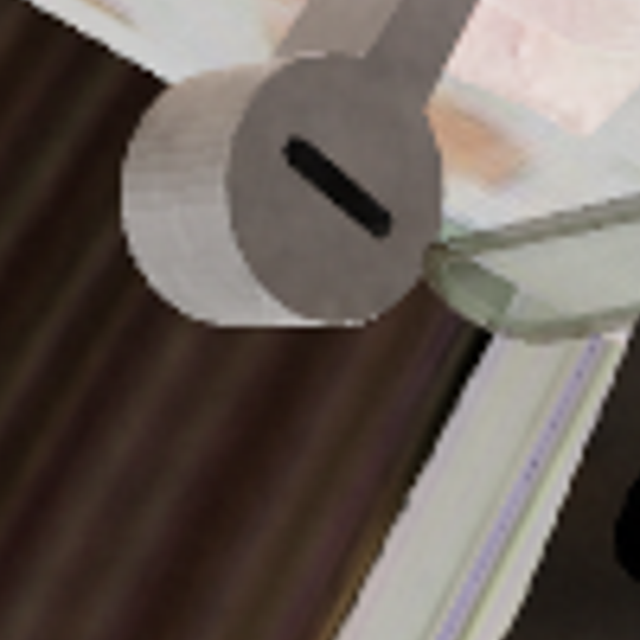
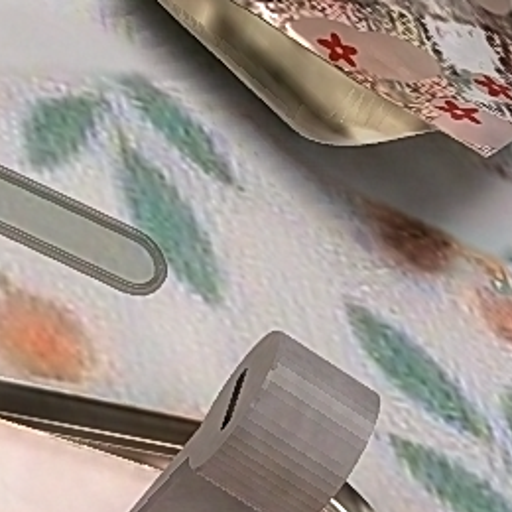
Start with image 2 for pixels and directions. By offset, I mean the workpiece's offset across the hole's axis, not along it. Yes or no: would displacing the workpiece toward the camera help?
No

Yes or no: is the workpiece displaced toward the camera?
Yes

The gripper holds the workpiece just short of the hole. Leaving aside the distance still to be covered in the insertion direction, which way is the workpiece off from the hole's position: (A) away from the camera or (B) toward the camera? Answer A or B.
B

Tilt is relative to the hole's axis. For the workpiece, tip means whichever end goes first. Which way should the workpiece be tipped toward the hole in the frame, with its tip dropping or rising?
dropping

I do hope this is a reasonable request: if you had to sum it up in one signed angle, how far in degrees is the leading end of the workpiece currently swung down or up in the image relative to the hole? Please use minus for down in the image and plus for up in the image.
+8.4°

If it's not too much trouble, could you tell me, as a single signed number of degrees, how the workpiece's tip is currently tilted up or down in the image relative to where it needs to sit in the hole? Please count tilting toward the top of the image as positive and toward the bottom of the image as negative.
+8.4°

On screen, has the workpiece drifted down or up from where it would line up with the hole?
Up

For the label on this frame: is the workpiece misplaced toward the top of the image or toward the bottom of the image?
Top

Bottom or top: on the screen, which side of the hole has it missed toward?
top
